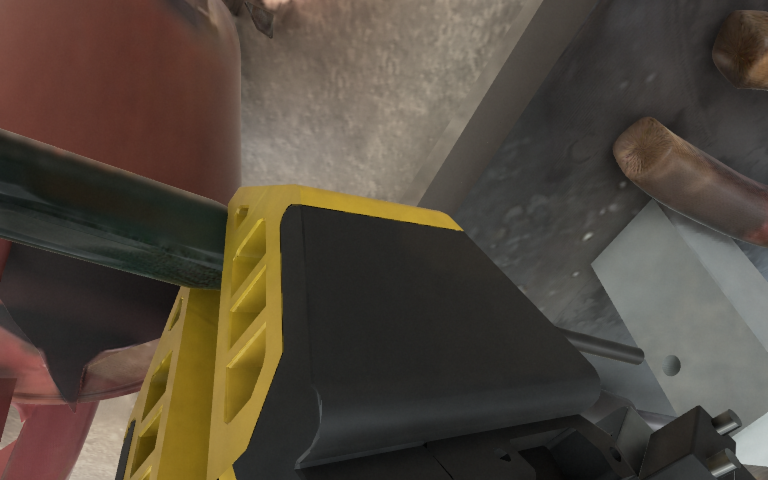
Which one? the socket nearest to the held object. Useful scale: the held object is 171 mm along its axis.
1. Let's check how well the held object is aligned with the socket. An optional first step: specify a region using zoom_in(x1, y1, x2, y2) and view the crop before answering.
zoom_in(550, 280, 700, 430)
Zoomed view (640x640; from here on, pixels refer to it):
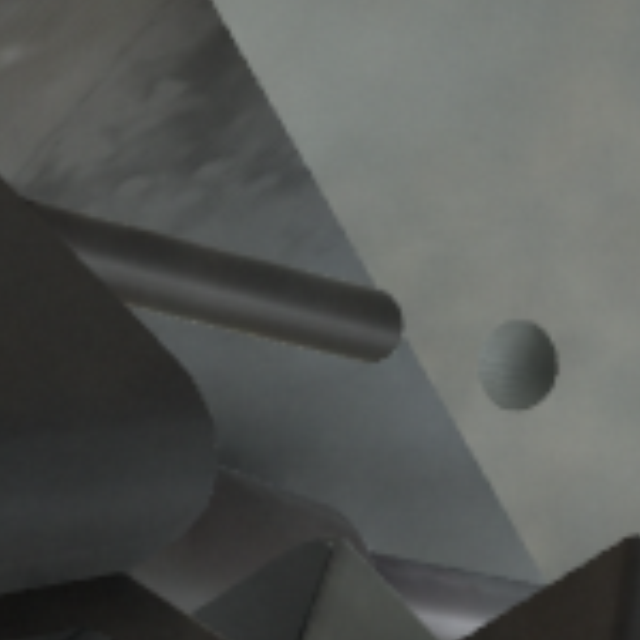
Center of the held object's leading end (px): [377, 327]

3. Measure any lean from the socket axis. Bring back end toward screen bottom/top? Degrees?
Toward screen bottom, 3°
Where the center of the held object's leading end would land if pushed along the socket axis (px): [497, 351]
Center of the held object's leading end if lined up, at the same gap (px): [396, 342]
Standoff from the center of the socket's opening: 11.5 mm
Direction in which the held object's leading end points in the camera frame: [0.84, 0.27, 0.46]

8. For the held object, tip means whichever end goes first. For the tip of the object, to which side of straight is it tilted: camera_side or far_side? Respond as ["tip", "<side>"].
["tip", "far_side"]

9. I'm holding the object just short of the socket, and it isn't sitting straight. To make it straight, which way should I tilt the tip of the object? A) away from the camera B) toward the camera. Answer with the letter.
B

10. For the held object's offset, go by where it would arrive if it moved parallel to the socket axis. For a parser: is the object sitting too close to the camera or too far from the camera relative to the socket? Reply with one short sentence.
It is too far from the camera.
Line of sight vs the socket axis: 39°
